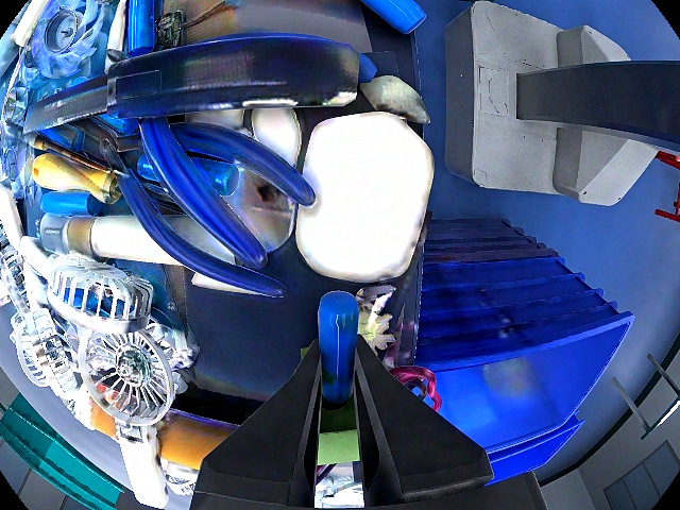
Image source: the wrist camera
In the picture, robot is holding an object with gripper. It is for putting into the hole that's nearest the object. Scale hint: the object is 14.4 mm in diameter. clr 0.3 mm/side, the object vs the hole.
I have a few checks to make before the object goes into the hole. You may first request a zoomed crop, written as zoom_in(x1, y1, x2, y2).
zoom_in(280, 310, 410, 440)
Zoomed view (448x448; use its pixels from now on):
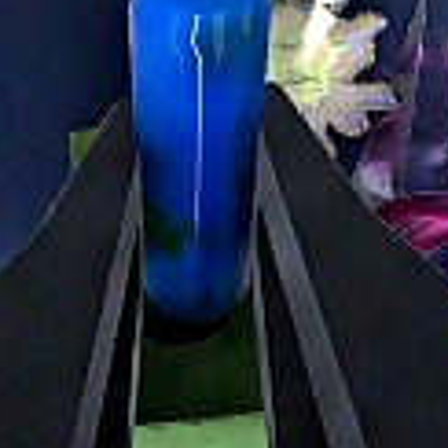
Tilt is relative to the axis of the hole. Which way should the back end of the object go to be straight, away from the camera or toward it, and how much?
Away from the camera, 4 degrees.
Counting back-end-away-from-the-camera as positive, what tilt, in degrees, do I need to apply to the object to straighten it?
4 degrees
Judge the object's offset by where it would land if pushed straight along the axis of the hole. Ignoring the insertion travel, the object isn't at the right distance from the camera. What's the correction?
Bring it closer to the camera.
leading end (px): (195, 282)
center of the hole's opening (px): (177, 300)
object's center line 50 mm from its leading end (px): (198, 19)
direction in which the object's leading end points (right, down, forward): [-0.01, 0.87, 0.49]
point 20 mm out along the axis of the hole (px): (174, 210)
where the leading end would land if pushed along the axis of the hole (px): (196, 289)
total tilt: 4°
